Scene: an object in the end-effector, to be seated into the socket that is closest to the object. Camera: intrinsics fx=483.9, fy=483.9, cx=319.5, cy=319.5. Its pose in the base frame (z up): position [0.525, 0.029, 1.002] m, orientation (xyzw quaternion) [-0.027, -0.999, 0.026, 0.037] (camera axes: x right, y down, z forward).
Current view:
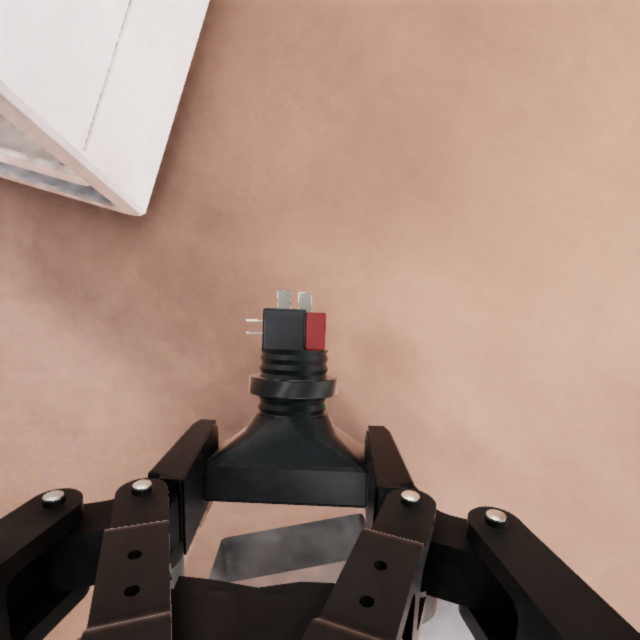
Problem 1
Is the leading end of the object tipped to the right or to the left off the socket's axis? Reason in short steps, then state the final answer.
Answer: Leading end at (289, 486)
50 mm back along its center line: (294, 335)
If it were straight, that would be at (267, 336)
The difference has a component of 27.0 px to the right
At about 3.01 px/mm, that's 27.0 / 3.01 = 9.0 mm
Its back end leans asin(9.0 / 50) = 10° that way, so its leading end points to the left
Answer: left

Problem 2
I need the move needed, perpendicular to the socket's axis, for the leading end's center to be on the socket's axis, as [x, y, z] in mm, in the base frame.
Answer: [1.5, 0.1, 0.4]

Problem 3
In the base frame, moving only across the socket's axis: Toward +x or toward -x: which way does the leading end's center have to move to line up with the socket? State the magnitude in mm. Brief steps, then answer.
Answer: Move to the right ≈ -1.5 mm, along [-0.99, -0.09, -0.04]
Move away from the viewer ≈ -0.3 mm, along [0.04, 0.00, -1.00]
x: -1.5 × -0.99 + -0.3 × 0.04 = 1.5 mm
Answer: +x, 1.5 mm

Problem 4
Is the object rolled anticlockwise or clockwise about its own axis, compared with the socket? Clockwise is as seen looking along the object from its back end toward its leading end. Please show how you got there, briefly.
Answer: Across its leading end, its midline runs from (213, 482) to (365, 489)
Matched to the socket, that would run from (212, 485) to (365, 487)
So it's rolled about 6° clockwise
Answer: clockwise

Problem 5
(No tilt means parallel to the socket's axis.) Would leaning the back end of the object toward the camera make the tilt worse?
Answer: Yes

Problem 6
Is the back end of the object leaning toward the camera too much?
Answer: Yes

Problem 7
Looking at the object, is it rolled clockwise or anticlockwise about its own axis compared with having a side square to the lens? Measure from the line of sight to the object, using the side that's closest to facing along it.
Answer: clockwise
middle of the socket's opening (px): (293, 545)
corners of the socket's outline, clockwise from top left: (222, 538), (361, 512), (380, 554), (205, 587)
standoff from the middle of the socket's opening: 19.0 mm
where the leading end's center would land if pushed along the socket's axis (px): (298, 544)
